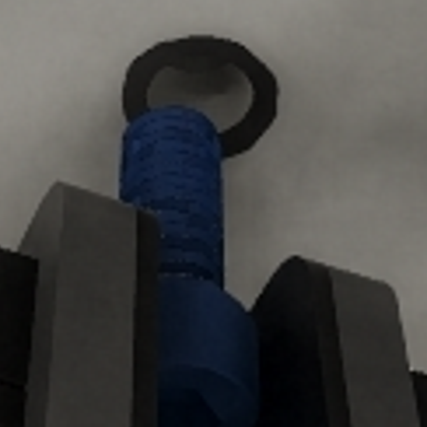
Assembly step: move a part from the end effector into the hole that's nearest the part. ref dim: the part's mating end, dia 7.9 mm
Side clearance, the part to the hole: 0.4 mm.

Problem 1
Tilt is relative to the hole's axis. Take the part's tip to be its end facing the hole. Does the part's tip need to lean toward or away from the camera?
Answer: It needs to lean away from the camera.
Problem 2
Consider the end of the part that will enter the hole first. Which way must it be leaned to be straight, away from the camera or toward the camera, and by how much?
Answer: Away from the camera, 4°
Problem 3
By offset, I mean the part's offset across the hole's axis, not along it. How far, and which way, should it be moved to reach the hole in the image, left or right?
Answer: 2.4 mm right
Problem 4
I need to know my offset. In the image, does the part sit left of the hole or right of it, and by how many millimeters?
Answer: Left of it, 2.4 mm
